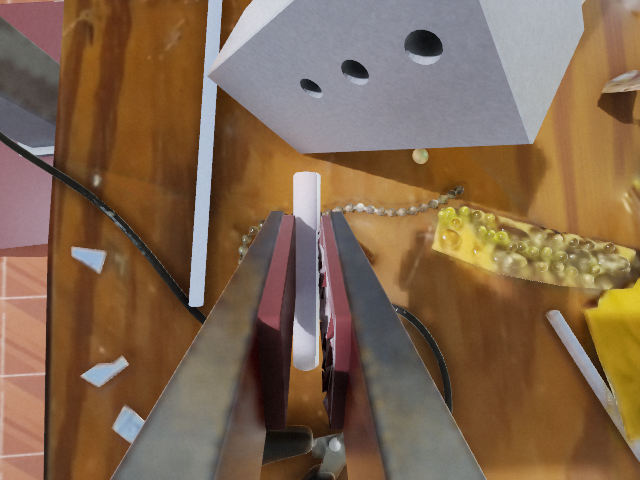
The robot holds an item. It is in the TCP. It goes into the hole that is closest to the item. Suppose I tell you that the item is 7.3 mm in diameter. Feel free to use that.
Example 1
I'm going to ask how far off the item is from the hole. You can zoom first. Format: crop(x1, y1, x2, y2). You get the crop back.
crop(190, 0, 510, 320)
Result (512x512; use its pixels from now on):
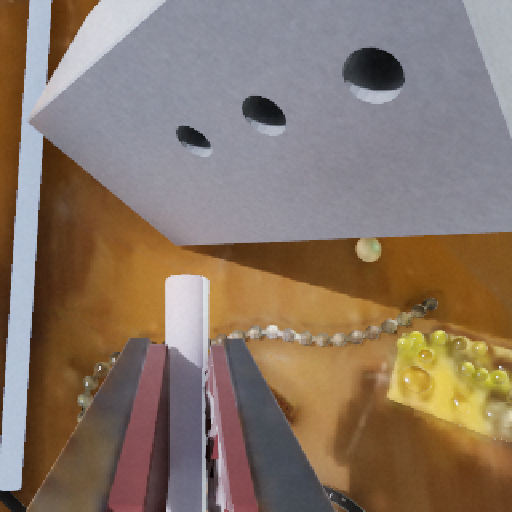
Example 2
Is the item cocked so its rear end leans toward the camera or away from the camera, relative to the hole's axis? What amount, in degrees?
5 degrees away
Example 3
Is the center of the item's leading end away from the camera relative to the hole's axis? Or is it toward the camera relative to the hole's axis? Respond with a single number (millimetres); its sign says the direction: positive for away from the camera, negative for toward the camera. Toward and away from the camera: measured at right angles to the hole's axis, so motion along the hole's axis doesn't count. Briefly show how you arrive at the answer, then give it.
Leading end at x=187, y=278, hole at x=263, y=116
Gap along the axis ≈ 35.1 mm
Pushed straight in, it lands at x=278, y=106
Its miss has a component of 16.4 px toward the camera
Scale that way ≈ 3.74 px/mm
Offset = 16.4 / 3.74 = 4.4 mm
Answer: -4.4
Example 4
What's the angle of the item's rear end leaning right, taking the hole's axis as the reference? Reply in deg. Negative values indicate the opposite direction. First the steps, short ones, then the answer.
Leading end at x=187, y=278
30 mm back along its center line: x=186, y=452
If it were straight, that would be at x=103, y=436
The difference has a component of 82.3 px right
At about 5.9 px/mm, that's 82.3 / 5.9 = 13.9 mm
Its rear end leans asin(13.9 / 30) = 28° that way, so its leading end points left
Answer: 28
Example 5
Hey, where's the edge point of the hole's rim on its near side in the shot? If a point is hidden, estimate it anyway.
x=272, y=100
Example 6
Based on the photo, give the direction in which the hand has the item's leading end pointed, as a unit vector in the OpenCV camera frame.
[0.01, -1.00, -0.06]
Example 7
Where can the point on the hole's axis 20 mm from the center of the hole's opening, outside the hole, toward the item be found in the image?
x=215, y=208
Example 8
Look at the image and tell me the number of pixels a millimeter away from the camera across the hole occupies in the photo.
3.6
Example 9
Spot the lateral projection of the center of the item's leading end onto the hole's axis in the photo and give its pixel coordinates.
x=177, y=280
